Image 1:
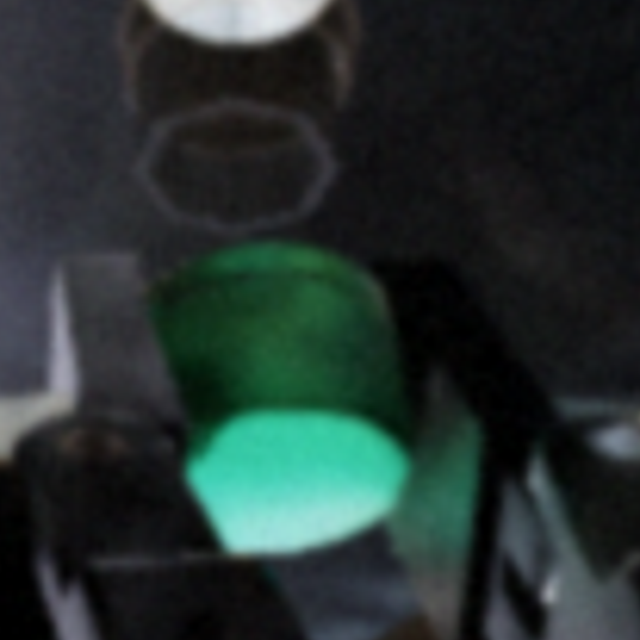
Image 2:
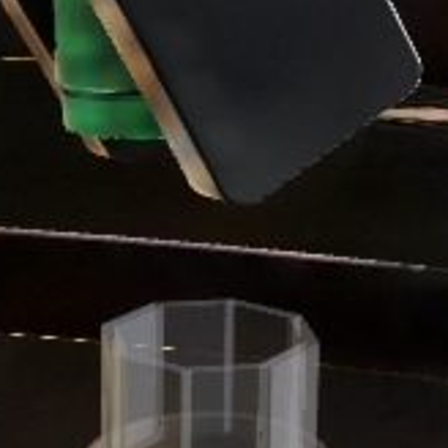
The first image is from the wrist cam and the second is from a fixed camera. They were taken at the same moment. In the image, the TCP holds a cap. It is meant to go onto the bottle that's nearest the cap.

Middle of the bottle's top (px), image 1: (233, 169)
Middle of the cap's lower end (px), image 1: (253, 329)
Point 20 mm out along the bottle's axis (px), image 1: (230, 325)
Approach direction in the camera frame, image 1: [0.11, -0.80, 0.59]
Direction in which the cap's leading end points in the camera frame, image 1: [0.00, -0.78, 0.62]
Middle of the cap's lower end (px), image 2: (201, 118)
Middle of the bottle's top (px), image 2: (210, 334)
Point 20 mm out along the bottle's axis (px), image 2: (213, 127)
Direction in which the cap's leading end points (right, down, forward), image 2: [0.05, 0.99, 0.14]
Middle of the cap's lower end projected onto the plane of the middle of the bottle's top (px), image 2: (198, 327)
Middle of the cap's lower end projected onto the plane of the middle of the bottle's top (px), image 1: (254, 168)

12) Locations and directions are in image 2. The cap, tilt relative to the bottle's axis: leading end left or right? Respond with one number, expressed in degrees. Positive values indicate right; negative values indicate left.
4.1

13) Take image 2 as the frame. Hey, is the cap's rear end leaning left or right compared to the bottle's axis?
Left

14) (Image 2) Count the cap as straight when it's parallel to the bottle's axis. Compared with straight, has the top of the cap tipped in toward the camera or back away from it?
It has tipped 5.4 degrees back away from the camera.

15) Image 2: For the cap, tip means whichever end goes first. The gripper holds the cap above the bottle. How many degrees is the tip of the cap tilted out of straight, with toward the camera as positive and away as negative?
+5.4°

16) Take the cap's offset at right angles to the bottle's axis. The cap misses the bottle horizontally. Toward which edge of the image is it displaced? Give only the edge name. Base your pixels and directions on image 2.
left

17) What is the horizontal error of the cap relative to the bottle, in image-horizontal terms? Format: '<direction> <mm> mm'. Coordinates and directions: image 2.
left 1 mm

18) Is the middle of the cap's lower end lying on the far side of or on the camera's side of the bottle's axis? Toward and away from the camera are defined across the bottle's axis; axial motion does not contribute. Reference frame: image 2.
Far side

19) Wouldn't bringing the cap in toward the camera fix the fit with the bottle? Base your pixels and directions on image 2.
Yes
